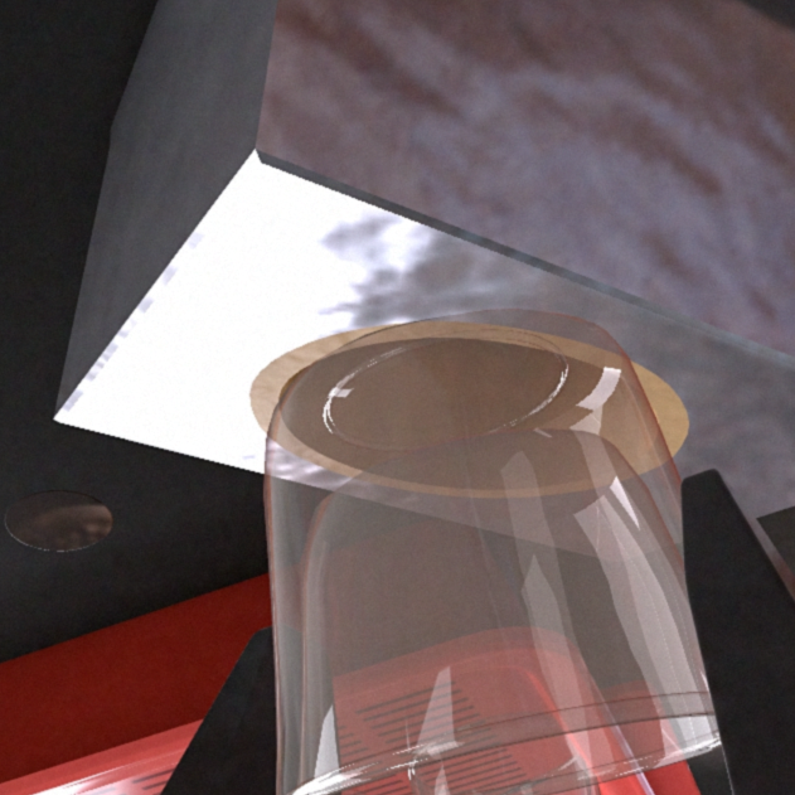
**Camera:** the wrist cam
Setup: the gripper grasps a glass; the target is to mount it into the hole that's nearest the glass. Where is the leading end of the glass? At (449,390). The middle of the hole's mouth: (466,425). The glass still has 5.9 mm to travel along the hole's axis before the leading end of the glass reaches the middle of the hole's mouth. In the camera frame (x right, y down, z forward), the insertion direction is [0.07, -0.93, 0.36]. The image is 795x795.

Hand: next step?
Swing the glass's tail end 13.9° to the left and 2.1° away from the viewer, pivoting on its leading end. Shift the glass 3 mm to the right and 25 mm away from the viewer. Then guide it straight in.
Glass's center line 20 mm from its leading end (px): (479,540)
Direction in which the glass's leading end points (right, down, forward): [-0.17, -0.91, 0.38]
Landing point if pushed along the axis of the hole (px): (453,347)
